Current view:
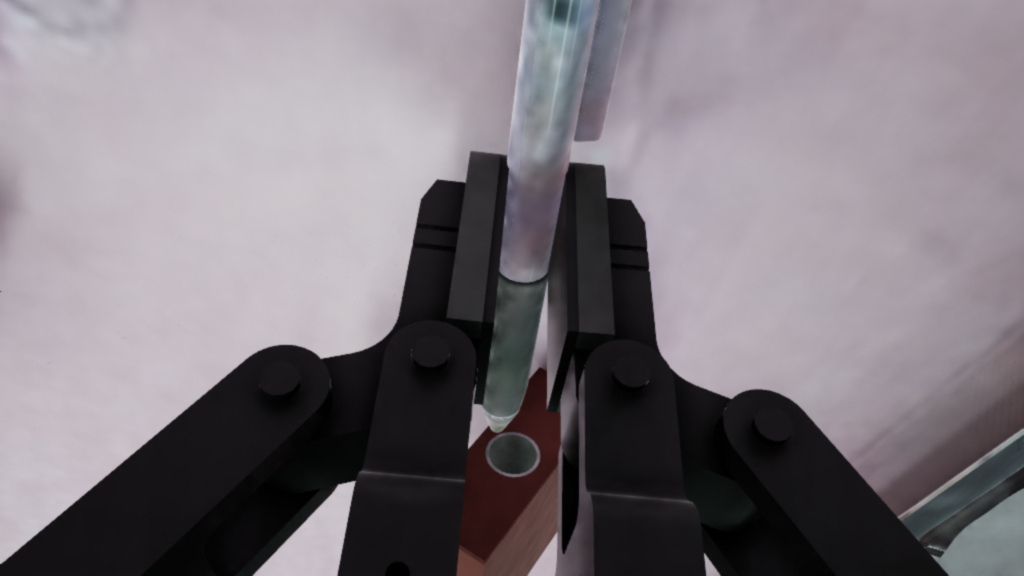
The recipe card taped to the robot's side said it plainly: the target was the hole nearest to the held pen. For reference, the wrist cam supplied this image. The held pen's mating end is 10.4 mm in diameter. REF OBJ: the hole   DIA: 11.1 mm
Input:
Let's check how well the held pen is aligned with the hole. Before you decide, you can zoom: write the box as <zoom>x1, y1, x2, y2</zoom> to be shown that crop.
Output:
<zoom>380, 300, 580, 500</zoom>
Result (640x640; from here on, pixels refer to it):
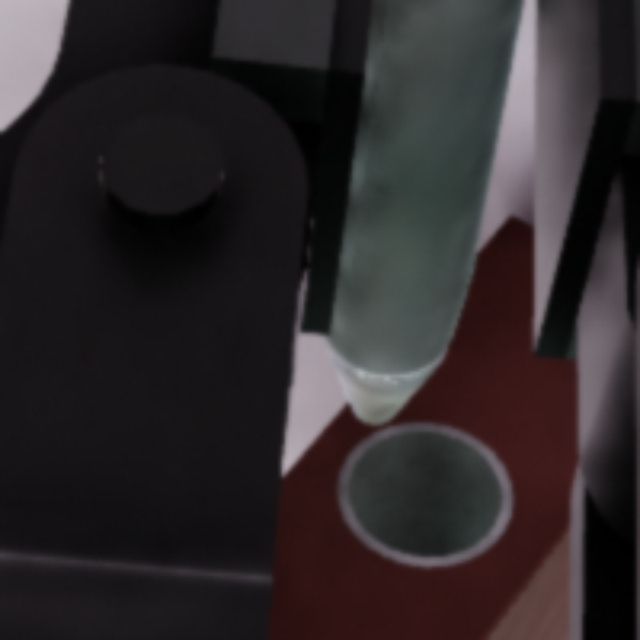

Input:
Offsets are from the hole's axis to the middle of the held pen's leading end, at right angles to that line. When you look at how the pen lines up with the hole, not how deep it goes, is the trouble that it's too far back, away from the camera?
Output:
Yes

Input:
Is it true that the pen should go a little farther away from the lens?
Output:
No

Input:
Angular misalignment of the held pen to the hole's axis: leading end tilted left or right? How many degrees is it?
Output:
left, 1 deg

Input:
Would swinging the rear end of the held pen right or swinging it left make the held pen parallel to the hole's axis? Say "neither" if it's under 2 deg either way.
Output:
neither

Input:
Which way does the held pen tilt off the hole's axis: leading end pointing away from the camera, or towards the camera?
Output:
away

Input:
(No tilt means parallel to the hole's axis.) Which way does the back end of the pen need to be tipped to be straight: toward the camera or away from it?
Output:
The back end needs to be tipped away from the camera.

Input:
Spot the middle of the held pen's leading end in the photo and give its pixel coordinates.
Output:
[373, 408]

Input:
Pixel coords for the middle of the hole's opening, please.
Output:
[425, 492]

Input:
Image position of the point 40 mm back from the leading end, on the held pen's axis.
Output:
[430, 38]

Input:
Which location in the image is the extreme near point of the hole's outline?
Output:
[417, 556]

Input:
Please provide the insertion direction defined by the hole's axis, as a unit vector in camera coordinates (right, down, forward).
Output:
[-0.09, 0.75, 0.66]

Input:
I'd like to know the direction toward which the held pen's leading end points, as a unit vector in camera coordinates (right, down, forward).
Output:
[-0.10, 0.69, 0.72]

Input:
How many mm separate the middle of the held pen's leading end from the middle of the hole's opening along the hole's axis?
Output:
3.4 mm

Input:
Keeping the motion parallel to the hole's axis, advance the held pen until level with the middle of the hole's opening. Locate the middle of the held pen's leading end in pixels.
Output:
[370, 438]

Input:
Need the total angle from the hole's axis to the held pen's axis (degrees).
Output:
4 deg
